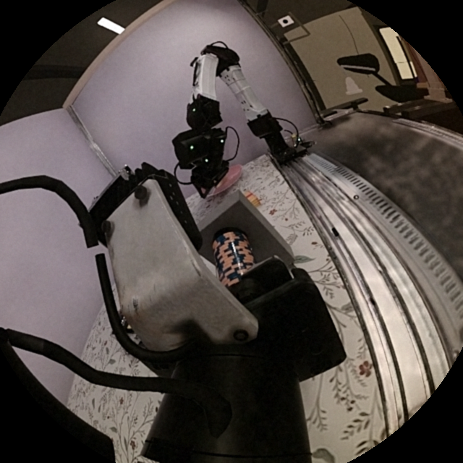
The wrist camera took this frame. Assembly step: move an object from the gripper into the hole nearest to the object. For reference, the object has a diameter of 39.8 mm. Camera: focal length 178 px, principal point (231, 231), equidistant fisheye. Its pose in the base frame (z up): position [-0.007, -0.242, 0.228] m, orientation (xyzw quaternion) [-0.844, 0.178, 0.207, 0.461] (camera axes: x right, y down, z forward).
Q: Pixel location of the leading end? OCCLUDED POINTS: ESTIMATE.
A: (230, 245)

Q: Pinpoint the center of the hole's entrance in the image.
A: (230, 242)

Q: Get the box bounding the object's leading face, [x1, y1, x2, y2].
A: [212, 231, 247, 257]

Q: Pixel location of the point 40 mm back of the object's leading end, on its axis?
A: (239, 275)

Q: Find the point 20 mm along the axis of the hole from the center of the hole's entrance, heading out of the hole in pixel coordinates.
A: (230, 254)

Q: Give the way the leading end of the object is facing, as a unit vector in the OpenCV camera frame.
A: [-0.22, -0.64, 0.73]

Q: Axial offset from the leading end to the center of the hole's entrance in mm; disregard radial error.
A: 6 mm

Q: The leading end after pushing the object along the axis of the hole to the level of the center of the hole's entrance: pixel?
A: (230, 242)

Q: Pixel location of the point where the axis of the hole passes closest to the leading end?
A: (230, 245)

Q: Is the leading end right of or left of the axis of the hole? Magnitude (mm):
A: 0 mm

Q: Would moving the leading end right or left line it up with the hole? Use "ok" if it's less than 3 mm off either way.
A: ok

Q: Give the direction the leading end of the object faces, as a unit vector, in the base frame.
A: [-0.01, 0.98, 0.21]

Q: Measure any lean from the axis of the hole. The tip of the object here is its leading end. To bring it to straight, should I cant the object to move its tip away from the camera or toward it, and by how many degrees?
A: Tip away from the camera, 6°

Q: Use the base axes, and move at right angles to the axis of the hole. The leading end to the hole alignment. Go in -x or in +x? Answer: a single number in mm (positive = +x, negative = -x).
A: 0

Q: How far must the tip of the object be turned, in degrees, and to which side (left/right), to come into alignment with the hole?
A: 14 degrees, right

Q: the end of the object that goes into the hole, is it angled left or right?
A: left
